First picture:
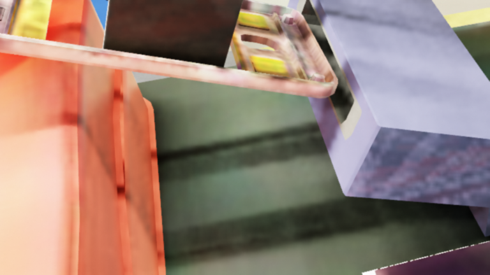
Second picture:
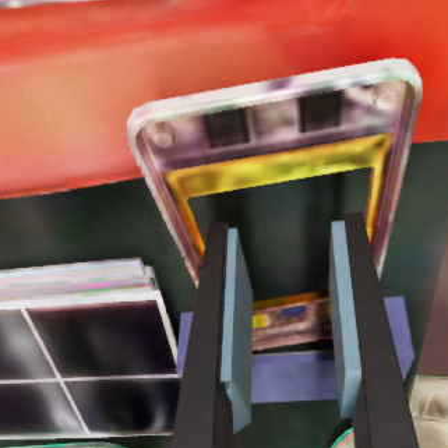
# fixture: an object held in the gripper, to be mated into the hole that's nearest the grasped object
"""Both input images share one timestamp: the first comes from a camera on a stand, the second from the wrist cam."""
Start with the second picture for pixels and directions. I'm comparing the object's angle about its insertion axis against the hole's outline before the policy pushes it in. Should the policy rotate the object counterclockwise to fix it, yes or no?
No.
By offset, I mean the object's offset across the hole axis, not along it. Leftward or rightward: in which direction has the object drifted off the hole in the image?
Rightward
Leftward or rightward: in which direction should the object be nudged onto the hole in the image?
Leftward
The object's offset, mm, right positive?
2.1 mm
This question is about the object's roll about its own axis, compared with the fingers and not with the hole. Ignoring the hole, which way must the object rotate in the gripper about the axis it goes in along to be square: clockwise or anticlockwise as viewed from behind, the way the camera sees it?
clockwise
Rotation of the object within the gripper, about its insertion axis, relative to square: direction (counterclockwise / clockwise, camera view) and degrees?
counterclockwise, 7°
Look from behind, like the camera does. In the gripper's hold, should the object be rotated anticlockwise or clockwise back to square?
It should be rotated clockwise by 7 degrees.
